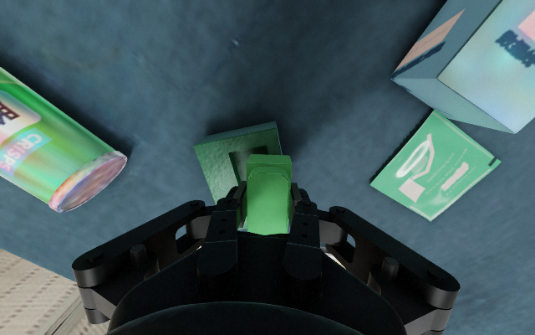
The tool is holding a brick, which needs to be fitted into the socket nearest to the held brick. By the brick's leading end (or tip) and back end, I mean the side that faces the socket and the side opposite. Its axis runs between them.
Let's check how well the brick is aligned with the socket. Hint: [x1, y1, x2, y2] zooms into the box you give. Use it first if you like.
[170, 80, 330, 240]
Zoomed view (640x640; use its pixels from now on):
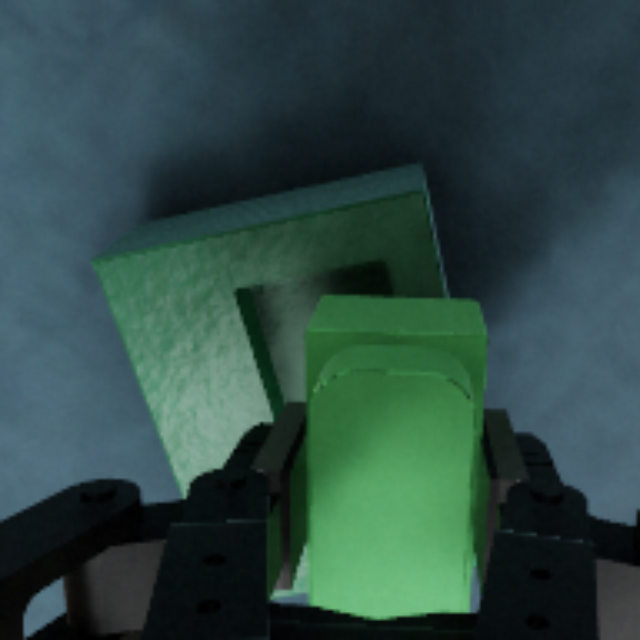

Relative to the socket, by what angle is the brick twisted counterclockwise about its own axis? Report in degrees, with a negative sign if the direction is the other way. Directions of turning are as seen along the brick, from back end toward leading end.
-14

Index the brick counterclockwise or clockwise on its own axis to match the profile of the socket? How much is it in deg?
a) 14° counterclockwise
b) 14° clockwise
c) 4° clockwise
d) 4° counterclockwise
a

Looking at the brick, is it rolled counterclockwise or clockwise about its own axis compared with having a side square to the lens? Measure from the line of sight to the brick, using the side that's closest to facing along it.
counterclockwise

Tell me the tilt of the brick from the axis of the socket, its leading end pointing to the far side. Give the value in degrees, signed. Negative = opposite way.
4

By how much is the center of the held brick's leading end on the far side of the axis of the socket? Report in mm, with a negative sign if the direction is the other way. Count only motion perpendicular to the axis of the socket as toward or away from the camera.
-2.9
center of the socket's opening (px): (344, 406)
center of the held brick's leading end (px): (395, 441)
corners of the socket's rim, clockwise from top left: (232, 289), (385, 258), (442, 509), (308, 532)
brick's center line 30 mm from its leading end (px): (390, 517)
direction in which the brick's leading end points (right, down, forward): [0.04, -0.33, 0.94]
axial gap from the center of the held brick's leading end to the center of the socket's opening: 18.9 mm
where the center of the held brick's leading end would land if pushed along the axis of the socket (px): (397, 400)
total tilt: 4°
